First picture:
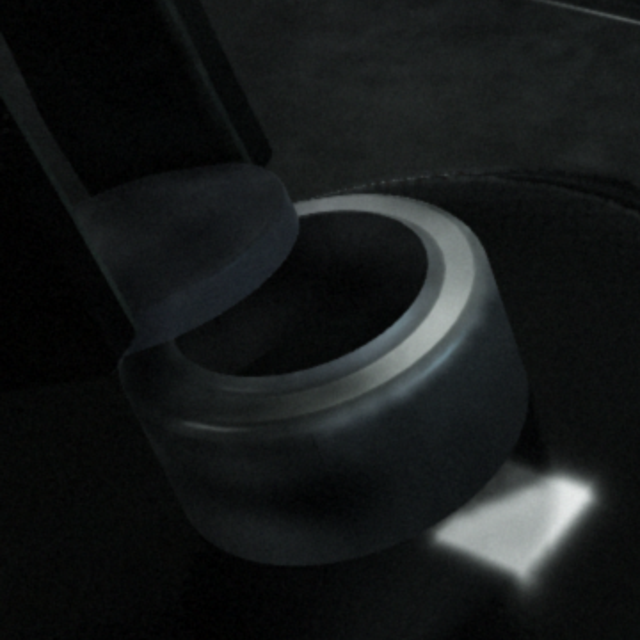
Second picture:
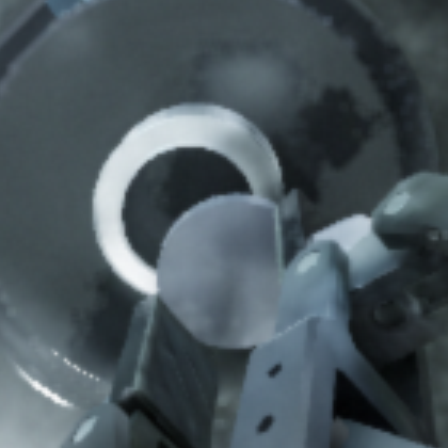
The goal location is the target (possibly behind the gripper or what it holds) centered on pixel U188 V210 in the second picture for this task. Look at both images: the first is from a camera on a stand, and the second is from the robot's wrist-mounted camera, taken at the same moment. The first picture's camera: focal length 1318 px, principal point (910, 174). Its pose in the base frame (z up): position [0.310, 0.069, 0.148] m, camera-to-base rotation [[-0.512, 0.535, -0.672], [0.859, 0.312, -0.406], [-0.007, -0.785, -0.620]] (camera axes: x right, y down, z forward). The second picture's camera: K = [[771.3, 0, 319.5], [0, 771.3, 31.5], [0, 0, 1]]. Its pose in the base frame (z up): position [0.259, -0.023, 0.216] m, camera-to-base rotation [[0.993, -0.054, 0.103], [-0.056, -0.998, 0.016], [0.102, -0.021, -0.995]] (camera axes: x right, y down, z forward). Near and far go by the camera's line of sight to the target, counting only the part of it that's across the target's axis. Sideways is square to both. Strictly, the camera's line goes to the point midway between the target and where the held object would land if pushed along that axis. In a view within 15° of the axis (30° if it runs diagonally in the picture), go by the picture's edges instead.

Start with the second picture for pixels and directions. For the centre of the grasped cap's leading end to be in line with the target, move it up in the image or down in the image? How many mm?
11.6 mm up
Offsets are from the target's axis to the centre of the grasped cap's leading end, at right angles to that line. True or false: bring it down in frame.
False
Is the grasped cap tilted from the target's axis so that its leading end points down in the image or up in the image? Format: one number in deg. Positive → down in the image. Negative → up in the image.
-10
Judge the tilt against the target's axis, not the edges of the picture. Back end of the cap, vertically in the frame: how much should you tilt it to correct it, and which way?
10°, up
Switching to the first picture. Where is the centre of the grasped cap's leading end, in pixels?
(156, 275)
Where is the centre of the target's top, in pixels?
(304, 289)
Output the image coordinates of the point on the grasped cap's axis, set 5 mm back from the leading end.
(137, 242)
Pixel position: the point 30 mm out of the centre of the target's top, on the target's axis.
(226, 93)
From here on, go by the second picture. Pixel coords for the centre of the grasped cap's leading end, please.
(236, 265)
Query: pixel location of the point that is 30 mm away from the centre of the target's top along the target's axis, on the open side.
(178, 243)
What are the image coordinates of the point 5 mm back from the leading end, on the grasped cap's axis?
(236, 275)
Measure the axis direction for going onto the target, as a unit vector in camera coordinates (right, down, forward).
[-0.10, 0.02, 0.99]
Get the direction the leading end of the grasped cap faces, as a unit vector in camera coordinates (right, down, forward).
[-0.10, -0.15, 0.98]
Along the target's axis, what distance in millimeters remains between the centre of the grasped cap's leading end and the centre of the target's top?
4.9 mm
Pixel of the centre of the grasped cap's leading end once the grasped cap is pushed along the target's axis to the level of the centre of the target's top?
(236, 259)
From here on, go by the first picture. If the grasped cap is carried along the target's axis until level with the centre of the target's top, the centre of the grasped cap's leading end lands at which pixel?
(170, 304)
